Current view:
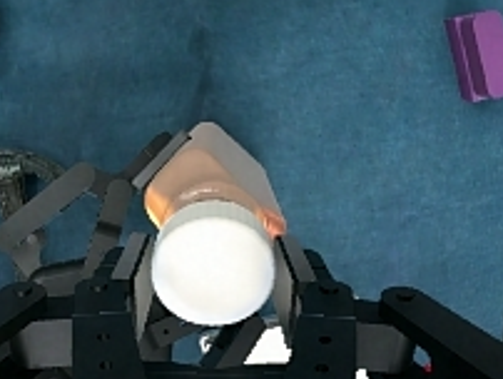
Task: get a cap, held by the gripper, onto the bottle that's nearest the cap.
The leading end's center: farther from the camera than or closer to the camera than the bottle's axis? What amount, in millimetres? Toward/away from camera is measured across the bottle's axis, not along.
farther, 0.2 mm
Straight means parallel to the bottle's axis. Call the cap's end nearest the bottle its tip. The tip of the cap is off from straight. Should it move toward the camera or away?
away
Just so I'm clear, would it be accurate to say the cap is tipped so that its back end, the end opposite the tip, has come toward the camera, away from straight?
No
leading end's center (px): (213, 254)
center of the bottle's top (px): (213, 243)
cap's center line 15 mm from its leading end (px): (213, 276)
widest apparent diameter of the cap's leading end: 117 px
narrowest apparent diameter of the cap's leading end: 102 px
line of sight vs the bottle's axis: 20°
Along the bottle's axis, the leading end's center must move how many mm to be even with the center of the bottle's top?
Can't tell exactly from this far: about 0 to 13 mm. A closer look would settle it.
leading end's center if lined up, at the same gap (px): (212, 253)
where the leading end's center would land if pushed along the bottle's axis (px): (214, 243)
